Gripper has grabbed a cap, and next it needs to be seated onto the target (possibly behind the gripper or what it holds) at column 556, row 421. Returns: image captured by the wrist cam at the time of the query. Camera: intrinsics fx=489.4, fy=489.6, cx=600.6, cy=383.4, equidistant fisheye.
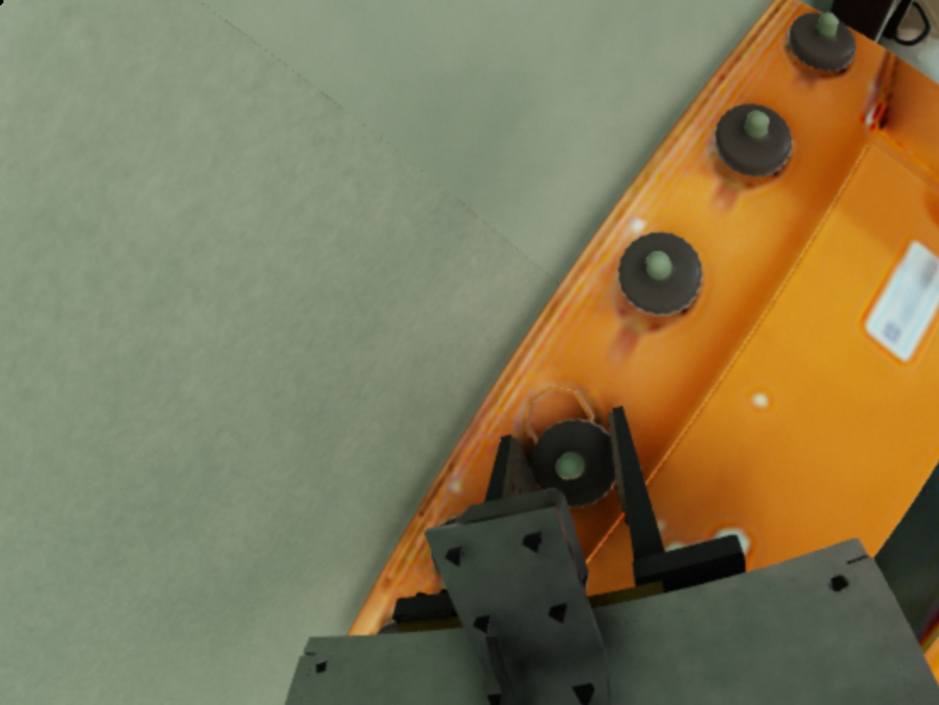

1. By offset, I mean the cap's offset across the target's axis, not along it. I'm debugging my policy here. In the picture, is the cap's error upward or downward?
Downward
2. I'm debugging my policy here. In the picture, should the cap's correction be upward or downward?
Upward
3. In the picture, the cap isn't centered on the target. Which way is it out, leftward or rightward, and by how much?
Rightward, 9.9 mm
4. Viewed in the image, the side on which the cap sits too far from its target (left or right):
Right
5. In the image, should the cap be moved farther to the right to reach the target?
No
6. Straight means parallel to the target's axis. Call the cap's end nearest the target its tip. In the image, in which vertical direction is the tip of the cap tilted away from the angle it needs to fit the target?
Down
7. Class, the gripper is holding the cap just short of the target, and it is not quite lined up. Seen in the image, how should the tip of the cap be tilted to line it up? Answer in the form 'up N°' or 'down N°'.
up 3°
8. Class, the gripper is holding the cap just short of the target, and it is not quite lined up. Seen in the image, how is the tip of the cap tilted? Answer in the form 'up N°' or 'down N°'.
down 3°
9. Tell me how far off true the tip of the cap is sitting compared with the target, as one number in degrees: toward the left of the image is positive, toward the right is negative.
4°
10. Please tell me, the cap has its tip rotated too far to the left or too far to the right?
Too far to the left.
